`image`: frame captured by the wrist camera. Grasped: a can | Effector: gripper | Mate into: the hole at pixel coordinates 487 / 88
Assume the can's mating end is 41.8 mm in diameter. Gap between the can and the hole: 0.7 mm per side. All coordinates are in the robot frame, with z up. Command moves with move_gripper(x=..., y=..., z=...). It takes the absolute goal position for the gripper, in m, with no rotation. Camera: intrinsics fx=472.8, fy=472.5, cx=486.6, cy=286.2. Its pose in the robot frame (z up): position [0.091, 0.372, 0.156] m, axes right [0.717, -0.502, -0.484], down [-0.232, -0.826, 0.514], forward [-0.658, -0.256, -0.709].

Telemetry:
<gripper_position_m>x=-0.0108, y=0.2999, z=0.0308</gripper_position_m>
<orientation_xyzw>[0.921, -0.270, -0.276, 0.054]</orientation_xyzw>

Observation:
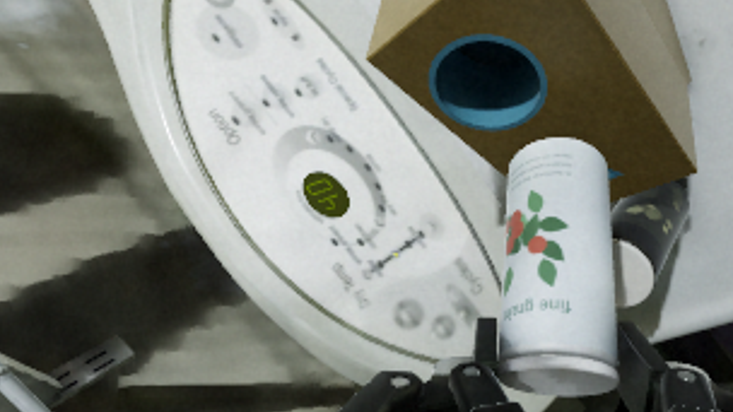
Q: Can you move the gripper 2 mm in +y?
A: move_gripper(x=-0.0108, y=0.3019, z=0.0308)
